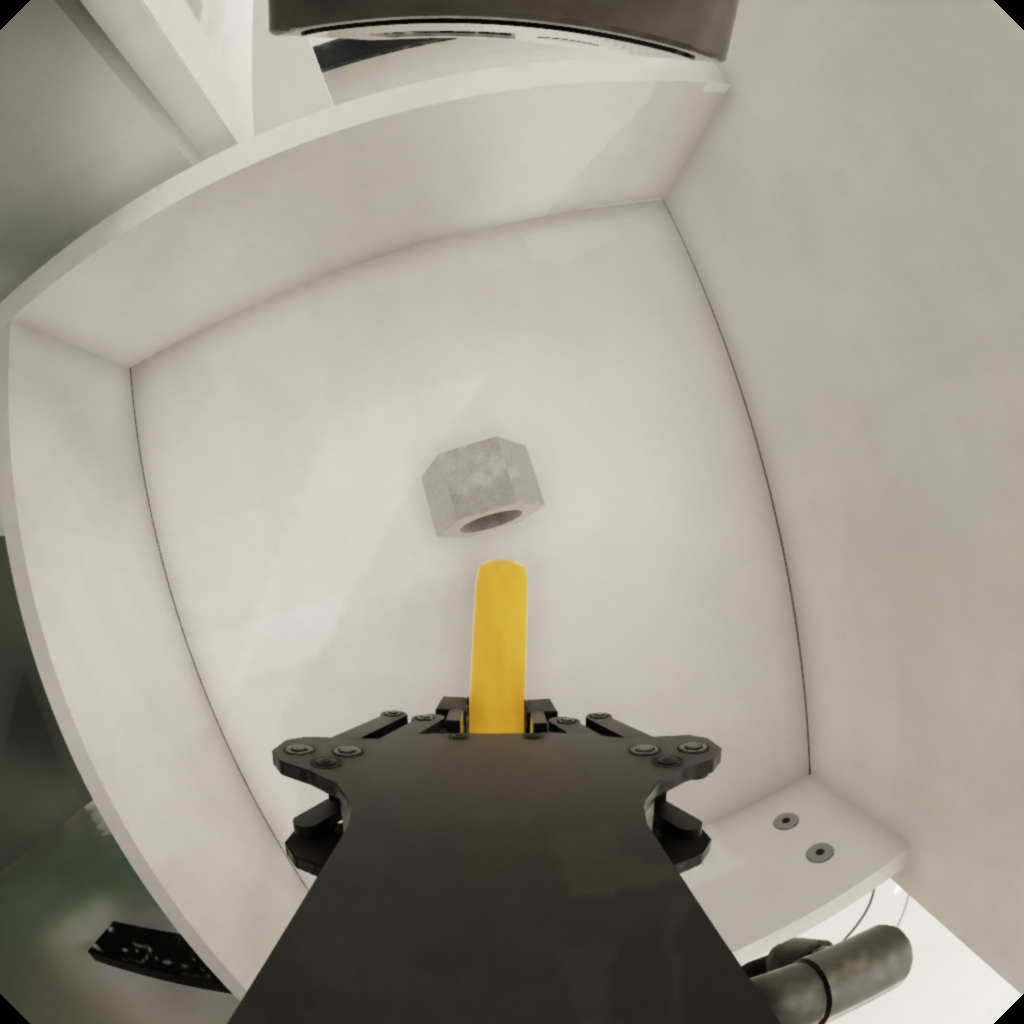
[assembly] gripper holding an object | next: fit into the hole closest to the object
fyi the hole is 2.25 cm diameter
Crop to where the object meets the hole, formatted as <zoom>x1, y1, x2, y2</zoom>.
<zoom>320, 400, 650, 730</zoom>
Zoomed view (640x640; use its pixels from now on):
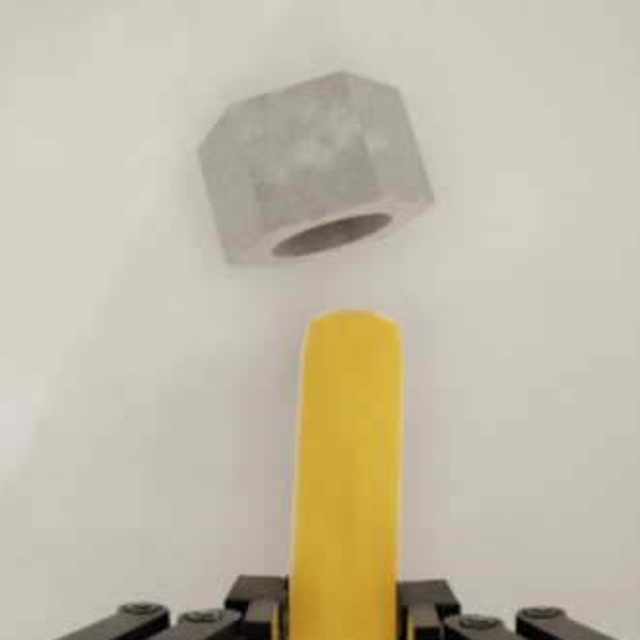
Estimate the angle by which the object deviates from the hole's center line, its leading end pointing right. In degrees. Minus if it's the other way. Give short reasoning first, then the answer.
Leading end at [354, 313]
50 mm back along its center line: [343, 597]
If it were straight, that would be at [436, 584]
The difference has a component of 92.2 px left
At about 5.79 px/mm, that's 92.2 / 5.79 = 15.9 mm
Its back end leans asin(15.9 / 50) = 19° that way, so its leading end points right
Answer: 19
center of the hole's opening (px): [331, 236]
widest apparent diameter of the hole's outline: 127 px
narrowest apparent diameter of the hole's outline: 26 px
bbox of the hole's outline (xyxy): [270, 213, 392, 257]
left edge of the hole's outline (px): [271, 254]
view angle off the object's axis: 82°
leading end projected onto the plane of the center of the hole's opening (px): [331, 236]
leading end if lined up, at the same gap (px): [354, 312]
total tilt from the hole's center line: 19°
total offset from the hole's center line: 0.6 mm
